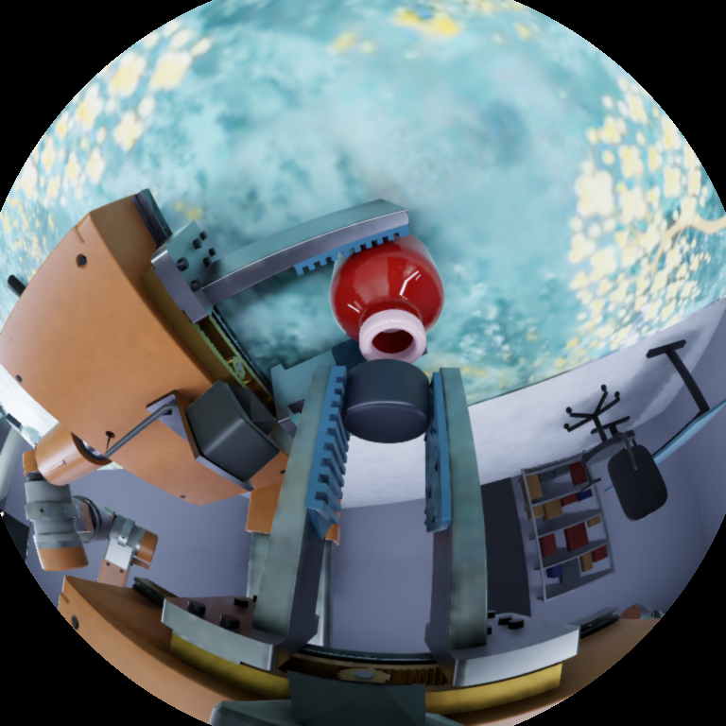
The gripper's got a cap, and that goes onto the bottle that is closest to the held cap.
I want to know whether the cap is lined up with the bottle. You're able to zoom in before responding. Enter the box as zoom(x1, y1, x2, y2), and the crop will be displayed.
zoom(260, 270, 450, 460)
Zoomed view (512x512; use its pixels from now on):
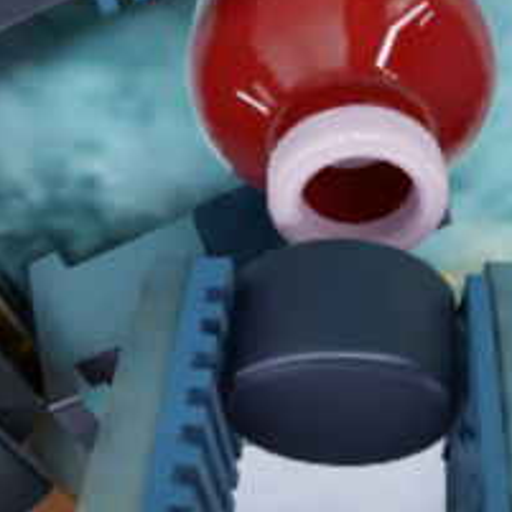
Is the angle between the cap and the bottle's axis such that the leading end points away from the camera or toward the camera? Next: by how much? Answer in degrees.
Toward, 1°
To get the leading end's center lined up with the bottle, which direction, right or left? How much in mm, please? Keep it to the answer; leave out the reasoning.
Right, 2.9 mm
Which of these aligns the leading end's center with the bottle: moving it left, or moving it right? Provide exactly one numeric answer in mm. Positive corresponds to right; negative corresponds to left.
+2.9
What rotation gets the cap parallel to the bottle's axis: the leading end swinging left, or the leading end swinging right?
Left
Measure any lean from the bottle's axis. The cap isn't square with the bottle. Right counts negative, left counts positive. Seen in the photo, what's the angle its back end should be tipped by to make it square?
-6°
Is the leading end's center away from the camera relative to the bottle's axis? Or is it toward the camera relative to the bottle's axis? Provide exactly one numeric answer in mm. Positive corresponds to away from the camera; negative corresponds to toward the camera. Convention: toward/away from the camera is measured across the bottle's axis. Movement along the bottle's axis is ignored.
+5.3
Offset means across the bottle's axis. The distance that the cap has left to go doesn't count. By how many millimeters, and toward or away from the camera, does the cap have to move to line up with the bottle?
5.3 mm toward the camera.
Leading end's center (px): (343, 312)
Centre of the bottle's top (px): (358, 207)
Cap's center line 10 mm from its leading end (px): (339, 388)
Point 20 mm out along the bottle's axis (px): (373, 347)
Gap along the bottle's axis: 11.2 mm
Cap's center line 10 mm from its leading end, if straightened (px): (348, 387)
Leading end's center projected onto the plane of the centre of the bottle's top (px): (337, 240)
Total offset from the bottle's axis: 6.1 mm
